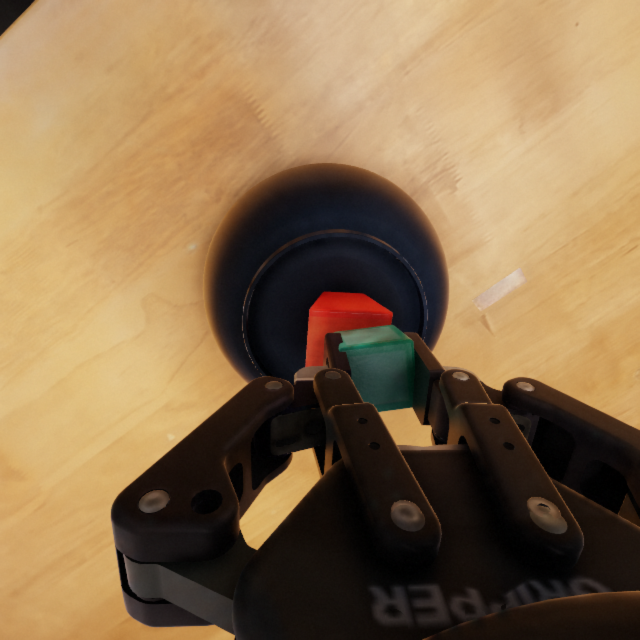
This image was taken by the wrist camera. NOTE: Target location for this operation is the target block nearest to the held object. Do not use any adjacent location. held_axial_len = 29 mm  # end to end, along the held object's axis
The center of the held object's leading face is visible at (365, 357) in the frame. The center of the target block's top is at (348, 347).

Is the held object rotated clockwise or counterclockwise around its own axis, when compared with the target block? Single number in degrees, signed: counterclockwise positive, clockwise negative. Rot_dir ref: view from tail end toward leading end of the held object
10
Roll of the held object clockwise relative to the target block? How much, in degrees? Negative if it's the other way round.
-10
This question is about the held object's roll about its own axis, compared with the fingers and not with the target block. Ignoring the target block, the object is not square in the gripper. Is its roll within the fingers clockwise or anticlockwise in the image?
Anticlockwise
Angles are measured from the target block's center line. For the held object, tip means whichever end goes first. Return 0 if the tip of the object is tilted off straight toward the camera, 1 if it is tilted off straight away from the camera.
1
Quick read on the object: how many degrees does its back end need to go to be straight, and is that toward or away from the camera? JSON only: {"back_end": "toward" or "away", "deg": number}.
{"back_end": "away", "deg": 10}
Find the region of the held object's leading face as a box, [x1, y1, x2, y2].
[330, 323, 398, 389]
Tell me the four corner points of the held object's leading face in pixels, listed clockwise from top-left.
(330, 331), (394, 323), (398, 381), (337, 389)
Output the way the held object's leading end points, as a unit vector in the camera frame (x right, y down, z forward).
[-0.07, -0.19, 0.98]
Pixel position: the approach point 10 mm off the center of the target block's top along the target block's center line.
(351, 357)
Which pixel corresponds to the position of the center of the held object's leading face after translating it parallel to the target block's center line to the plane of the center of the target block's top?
(360, 343)
